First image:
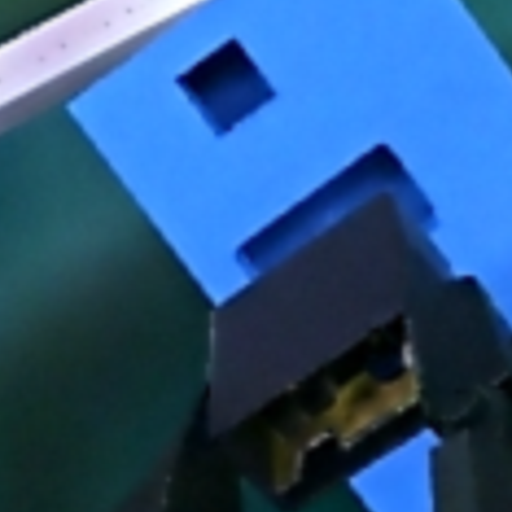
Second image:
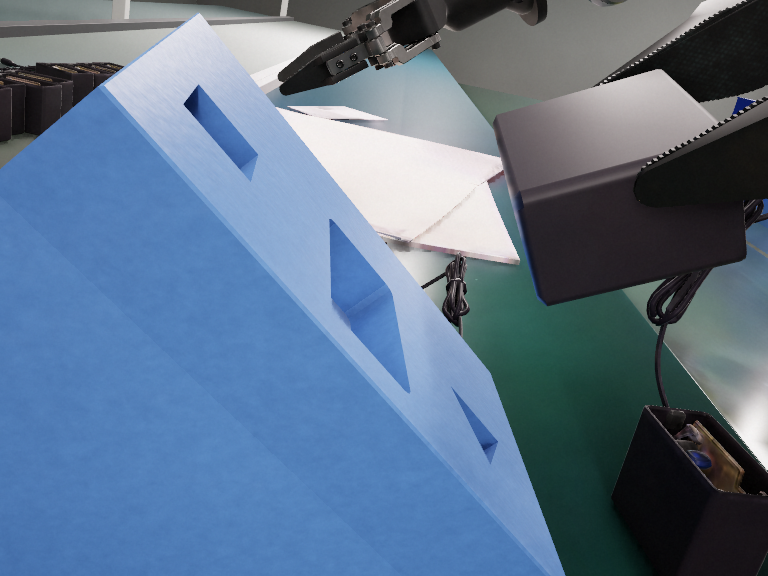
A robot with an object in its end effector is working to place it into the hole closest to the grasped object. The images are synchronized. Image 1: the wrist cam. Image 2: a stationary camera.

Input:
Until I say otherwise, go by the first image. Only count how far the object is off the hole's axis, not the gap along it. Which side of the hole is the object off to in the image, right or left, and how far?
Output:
Left, 2.5 mm

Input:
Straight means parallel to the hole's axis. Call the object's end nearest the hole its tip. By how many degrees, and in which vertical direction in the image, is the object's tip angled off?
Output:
20° up

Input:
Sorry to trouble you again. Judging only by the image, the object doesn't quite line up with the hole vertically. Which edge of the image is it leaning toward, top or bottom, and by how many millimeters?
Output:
Bottom, 1.9 mm

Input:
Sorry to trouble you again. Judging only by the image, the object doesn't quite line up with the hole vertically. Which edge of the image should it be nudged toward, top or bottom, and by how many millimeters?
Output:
Top, 1.9 mm

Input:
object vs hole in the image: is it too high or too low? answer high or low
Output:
low

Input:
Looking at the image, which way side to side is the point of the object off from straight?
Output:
Left

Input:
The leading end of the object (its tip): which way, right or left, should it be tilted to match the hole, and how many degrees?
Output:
Right, 5°

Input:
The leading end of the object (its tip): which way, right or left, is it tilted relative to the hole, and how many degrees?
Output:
Left, 5°
